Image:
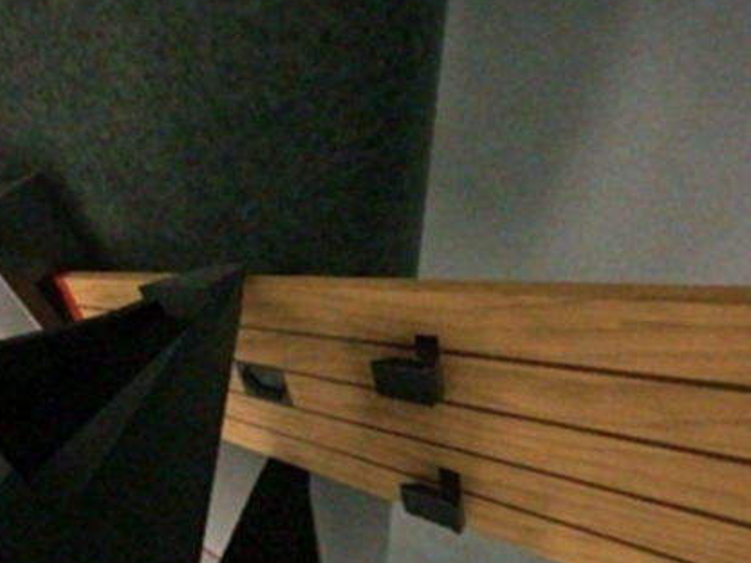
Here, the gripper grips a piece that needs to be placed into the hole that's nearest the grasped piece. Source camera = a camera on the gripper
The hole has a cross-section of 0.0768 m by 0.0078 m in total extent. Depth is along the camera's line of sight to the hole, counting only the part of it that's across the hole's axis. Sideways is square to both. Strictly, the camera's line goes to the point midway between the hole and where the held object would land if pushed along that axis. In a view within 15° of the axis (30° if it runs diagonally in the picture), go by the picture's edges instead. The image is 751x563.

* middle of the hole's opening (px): (84, 338)
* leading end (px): (92, 339)
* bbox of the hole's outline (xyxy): [34, 272, 124, 395]
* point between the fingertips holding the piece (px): (267, 369)
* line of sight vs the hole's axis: 38°
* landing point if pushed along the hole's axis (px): (87, 338)
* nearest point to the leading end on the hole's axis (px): (89, 339)
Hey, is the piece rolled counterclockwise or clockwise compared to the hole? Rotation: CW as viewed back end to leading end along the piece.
clockwise
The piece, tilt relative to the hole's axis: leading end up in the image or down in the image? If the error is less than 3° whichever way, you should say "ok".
ok
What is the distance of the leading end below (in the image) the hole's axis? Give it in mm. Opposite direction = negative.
-0.4
